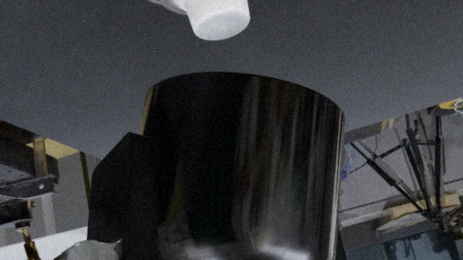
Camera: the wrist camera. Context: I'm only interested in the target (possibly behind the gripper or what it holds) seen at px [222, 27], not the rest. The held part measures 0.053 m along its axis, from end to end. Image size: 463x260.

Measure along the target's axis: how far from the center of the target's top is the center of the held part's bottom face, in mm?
26.8 mm
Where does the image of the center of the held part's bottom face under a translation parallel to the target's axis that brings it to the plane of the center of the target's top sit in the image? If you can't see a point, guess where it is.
[221, 27]
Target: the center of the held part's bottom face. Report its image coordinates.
[244, 114]
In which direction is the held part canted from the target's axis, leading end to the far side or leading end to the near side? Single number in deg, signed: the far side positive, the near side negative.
3
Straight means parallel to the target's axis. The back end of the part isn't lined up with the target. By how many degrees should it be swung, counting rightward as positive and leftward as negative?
+20°
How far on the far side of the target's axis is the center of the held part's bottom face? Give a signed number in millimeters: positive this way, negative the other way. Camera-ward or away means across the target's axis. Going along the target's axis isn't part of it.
-0.2
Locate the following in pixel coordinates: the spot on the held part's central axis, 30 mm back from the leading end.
[230, 226]
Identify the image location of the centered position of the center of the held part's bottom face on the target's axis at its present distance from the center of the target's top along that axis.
[245, 114]
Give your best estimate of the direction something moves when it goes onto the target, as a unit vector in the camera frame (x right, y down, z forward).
[-0.23, -0.93, 0.30]
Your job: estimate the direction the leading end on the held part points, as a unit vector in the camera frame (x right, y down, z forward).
[0.12, -0.94, 0.32]
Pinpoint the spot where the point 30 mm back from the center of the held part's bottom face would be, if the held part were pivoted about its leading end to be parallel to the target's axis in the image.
[273, 224]
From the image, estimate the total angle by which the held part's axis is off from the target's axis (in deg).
20°
